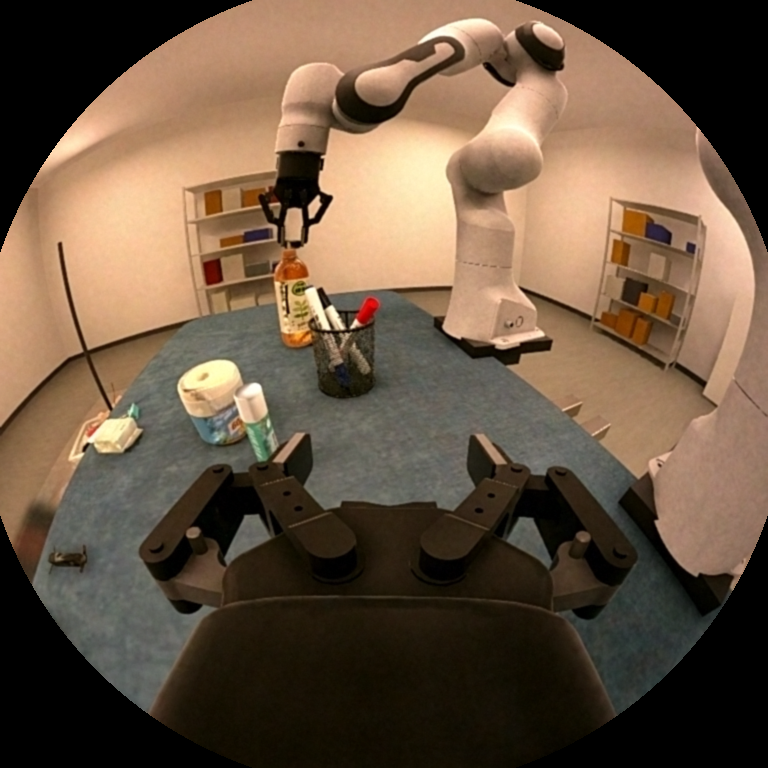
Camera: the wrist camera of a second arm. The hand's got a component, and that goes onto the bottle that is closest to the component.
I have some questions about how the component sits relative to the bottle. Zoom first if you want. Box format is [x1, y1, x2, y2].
[230, 200, 330, 300]
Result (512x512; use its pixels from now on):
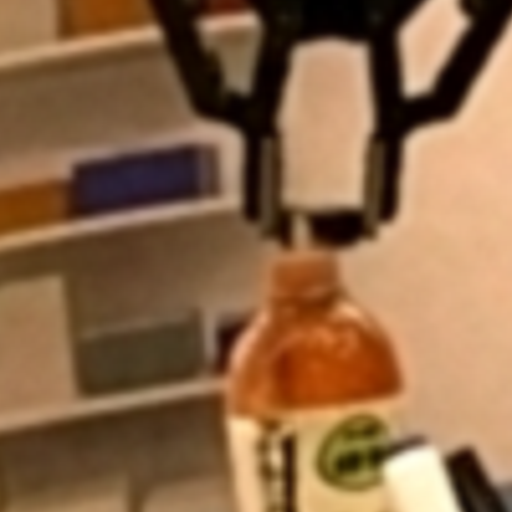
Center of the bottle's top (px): (303, 256)
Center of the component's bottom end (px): (319, 246)
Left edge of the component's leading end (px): (278, 247)
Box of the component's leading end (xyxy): [278, 240, 359, 252]
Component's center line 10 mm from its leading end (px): (320, 219)
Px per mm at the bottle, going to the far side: 0.1
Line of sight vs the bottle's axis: 87 degrees
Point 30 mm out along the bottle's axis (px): (297, 174)
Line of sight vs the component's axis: 81 degrees
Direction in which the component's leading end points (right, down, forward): [-0.12, 0.80, 0.58]
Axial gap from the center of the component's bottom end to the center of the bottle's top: 2.4 mm
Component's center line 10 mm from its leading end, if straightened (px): (317, 219)
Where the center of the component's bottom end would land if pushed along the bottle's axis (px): (319, 252)
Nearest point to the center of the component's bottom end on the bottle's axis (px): (303, 249)
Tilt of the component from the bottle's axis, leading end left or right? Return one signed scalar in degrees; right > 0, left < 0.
-6
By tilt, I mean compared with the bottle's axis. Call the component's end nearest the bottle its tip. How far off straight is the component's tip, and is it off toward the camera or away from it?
7°, away from the camera
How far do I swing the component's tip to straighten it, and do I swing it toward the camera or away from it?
7°, toward the camera
